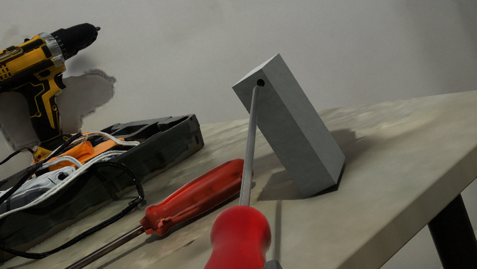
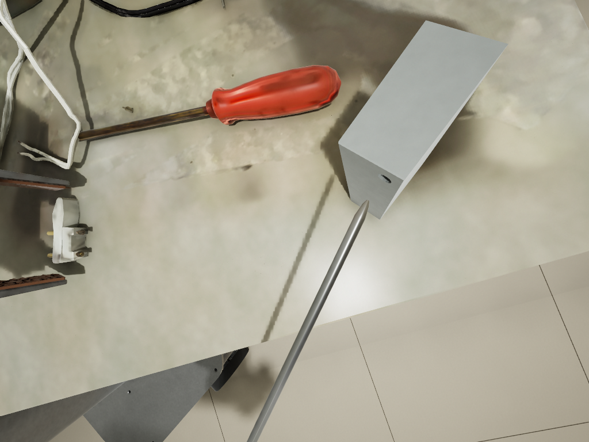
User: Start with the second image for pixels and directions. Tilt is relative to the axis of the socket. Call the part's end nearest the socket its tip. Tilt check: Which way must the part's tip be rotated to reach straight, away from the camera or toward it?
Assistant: The tip must be rotated 8° away from the camera.

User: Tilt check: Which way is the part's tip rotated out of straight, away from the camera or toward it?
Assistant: The tip is rotated 8° toward the camera.

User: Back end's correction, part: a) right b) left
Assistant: b
